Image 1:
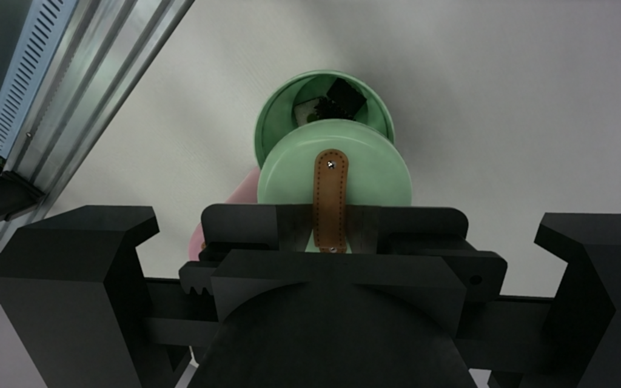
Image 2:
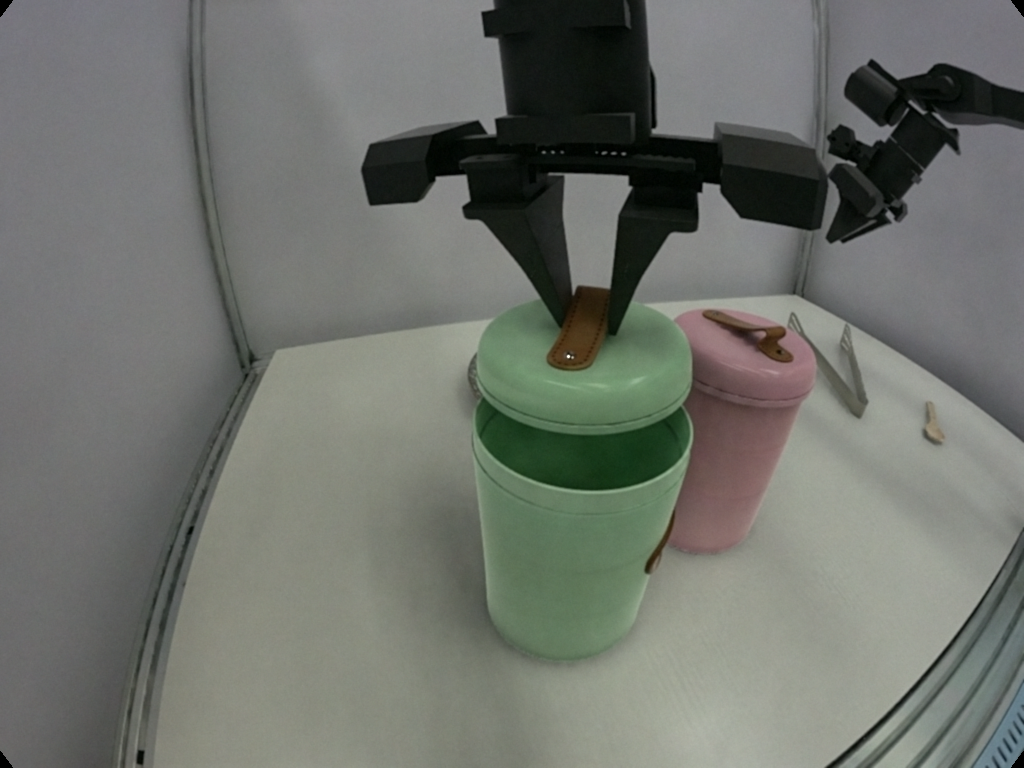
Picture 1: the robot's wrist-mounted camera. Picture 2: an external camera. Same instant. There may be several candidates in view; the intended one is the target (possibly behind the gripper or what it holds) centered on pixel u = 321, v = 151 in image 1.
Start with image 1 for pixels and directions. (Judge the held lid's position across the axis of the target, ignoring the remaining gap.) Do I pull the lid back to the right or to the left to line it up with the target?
left
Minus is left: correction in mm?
-11 mm
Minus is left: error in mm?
11 mm
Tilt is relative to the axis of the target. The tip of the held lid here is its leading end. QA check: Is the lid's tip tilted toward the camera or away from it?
The tip is tilted 3° away from the camera.
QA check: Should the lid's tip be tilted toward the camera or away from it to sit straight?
The tip should be tilted 3° toward the camera.
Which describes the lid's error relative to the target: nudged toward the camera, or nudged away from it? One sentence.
It's nudged away from the camera.
